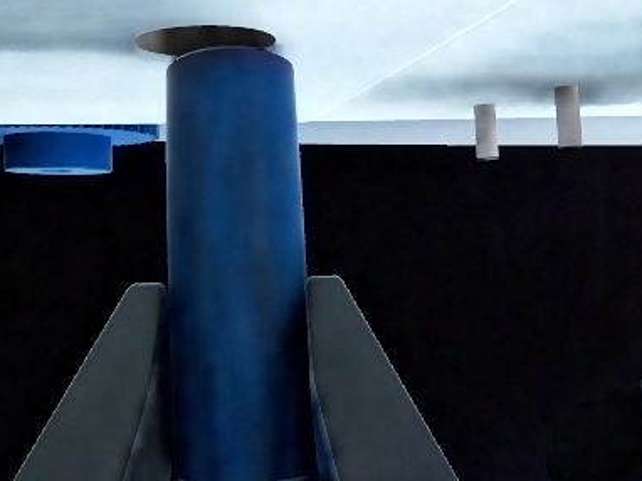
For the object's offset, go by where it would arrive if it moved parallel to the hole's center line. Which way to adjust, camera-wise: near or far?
Near.
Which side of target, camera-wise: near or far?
Far.
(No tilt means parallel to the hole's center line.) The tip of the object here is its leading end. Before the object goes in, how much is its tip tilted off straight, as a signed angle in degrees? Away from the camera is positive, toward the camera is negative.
+11°
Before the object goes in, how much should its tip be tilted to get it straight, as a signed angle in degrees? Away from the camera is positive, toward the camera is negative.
-11°
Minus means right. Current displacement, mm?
-3.0 mm
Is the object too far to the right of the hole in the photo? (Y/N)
Y
